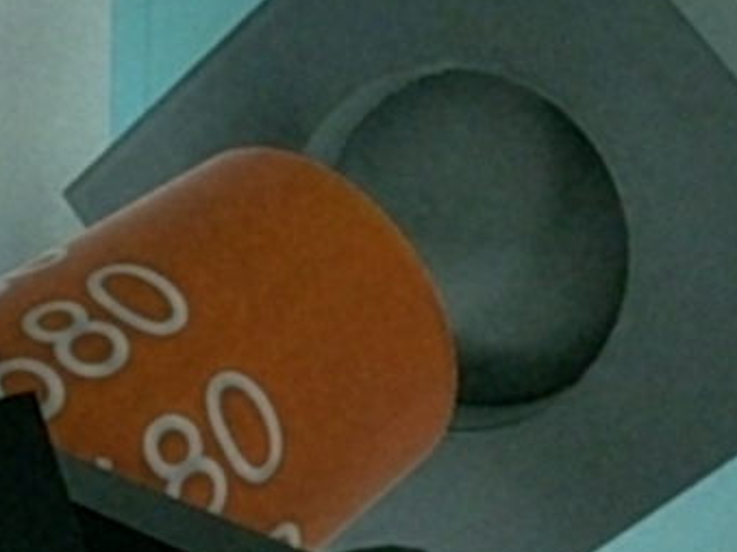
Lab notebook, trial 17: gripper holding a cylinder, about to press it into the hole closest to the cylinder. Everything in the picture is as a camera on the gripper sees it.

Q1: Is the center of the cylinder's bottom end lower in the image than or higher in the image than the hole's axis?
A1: lower
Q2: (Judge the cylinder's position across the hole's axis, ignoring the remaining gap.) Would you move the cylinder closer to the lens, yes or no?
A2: Yes
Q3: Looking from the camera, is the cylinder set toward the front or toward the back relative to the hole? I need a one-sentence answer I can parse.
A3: It is set toward the back.
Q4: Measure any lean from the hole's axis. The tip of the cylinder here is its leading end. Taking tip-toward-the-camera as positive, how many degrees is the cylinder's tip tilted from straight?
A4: 24 degrees
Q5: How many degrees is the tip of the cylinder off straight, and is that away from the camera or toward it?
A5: 24°, toward the camera
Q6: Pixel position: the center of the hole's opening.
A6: [445, 249]
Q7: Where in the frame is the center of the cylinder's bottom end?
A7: [307, 314]
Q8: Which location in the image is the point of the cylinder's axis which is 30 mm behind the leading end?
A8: [141, 431]
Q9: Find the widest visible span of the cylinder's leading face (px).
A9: 366 px
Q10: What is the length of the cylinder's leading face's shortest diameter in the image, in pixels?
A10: 233 px
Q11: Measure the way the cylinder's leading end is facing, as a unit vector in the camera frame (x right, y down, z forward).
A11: [0.65, -0.40, 0.64]
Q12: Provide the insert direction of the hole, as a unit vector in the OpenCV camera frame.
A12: [0.43, -0.09, 0.90]
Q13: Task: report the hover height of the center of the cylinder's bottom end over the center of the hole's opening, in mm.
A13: 27.6 mm
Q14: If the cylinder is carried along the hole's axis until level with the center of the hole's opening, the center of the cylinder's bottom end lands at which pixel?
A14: [384, 285]
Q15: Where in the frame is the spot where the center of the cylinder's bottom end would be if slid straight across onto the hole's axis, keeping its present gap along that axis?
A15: [375, 274]
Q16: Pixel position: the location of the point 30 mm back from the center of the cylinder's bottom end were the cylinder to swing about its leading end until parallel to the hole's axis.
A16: [197, 355]
